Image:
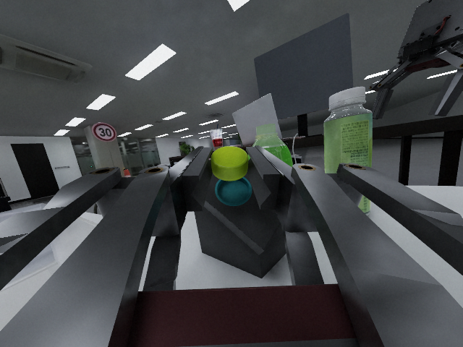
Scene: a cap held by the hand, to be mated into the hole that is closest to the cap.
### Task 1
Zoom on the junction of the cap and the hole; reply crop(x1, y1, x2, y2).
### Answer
crop(170, 150, 270, 250)
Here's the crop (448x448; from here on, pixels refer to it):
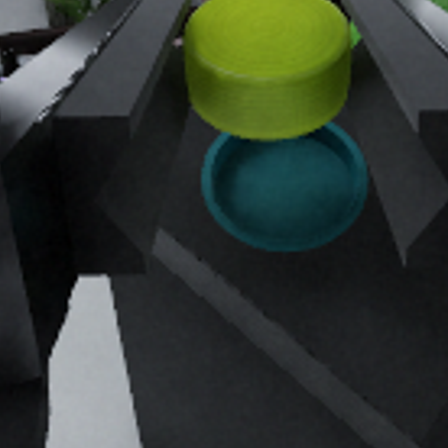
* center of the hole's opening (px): (284, 174)
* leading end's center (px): (268, 81)
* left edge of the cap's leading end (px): (188, 81)
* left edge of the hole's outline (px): (210, 173)
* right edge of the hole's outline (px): (358, 175)
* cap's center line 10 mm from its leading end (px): (267, 40)
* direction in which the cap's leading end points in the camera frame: [0.01, 0.72, 0.69]
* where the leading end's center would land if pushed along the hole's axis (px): (268, 168)
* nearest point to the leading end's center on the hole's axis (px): (288, 88)

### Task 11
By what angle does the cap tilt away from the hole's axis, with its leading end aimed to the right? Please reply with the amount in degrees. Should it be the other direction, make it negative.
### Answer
+1

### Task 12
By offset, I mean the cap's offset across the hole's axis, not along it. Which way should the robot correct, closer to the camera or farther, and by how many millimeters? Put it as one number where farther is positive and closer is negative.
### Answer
-2 mm

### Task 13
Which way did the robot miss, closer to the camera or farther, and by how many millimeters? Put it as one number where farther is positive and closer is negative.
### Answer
+2 mm
